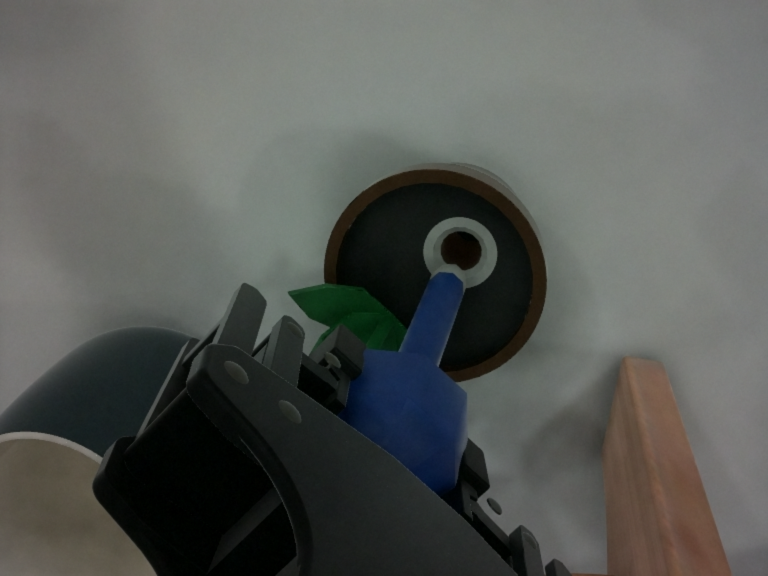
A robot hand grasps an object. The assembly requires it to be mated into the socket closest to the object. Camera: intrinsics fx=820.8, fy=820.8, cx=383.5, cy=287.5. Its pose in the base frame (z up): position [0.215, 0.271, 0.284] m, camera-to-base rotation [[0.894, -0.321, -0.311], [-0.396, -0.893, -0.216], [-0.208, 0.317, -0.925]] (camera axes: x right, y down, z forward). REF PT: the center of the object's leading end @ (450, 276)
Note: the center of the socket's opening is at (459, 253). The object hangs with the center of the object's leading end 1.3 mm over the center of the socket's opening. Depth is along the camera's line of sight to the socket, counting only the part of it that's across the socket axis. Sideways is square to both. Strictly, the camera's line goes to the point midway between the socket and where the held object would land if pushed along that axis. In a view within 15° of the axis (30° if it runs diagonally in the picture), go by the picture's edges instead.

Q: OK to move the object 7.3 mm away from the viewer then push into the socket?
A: No. That move goes the wrong way. Tilt the object's rear end 11° toward the viewer, pivoting on its leading end. Move the object 7.3 mm toward the viewer. Then guide it straight in.

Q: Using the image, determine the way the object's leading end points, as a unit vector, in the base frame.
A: [0.12, 0.15, -0.98]

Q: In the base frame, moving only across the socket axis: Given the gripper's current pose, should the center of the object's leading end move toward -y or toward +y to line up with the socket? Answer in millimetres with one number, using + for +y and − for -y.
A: 5.4

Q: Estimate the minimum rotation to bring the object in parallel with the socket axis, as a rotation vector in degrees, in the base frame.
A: [-8, 7, 0]

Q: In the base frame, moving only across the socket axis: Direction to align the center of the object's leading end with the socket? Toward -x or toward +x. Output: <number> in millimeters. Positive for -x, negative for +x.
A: -5.0
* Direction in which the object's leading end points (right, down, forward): [0.25, -0.48, 0.84]
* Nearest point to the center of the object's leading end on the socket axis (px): (459, 254)
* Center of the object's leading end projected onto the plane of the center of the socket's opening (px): (451, 275)
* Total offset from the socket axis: 7.3 mm
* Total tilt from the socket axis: 11°
